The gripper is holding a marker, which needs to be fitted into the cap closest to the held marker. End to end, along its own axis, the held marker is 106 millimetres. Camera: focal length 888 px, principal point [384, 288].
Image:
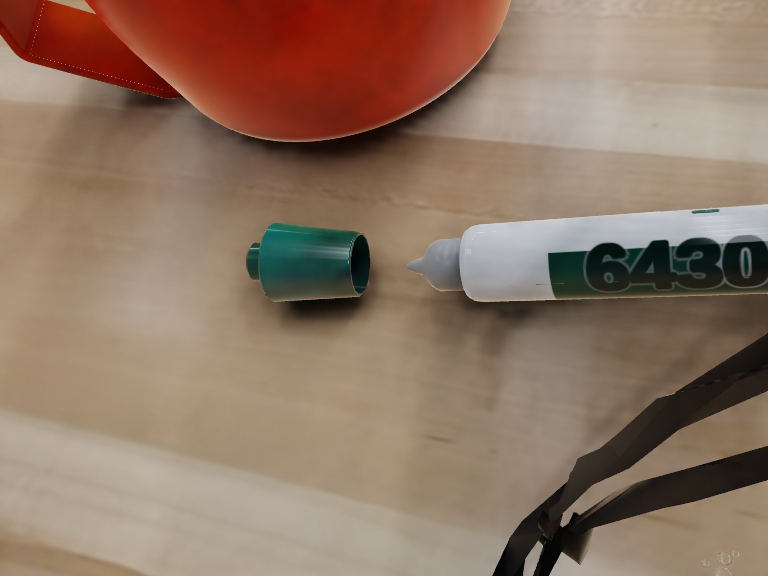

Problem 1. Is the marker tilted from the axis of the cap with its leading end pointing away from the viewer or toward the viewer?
Away
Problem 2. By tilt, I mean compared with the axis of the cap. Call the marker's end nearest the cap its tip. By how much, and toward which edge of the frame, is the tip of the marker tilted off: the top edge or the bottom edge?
4° toward the bottom edge
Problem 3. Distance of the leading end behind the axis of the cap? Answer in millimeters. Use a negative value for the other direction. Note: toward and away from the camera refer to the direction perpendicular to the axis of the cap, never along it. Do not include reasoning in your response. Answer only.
-0.3
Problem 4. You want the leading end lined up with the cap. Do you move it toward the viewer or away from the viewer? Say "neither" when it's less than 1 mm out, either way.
neither
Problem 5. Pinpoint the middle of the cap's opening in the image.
[360, 264]
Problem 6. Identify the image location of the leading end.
[407, 266]
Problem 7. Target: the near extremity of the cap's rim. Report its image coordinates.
[350, 264]
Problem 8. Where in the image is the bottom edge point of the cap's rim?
[359, 294]
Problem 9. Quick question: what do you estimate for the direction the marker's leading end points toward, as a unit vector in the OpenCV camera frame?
[-0.92, 0.04, 0.38]
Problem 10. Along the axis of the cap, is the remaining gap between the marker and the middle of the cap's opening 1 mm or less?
No
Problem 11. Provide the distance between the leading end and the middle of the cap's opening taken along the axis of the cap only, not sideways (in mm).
11.6
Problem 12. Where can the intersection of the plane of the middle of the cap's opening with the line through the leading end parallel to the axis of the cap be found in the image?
[360, 265]
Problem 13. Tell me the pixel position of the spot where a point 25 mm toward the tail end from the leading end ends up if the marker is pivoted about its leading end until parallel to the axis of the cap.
[515, 269]
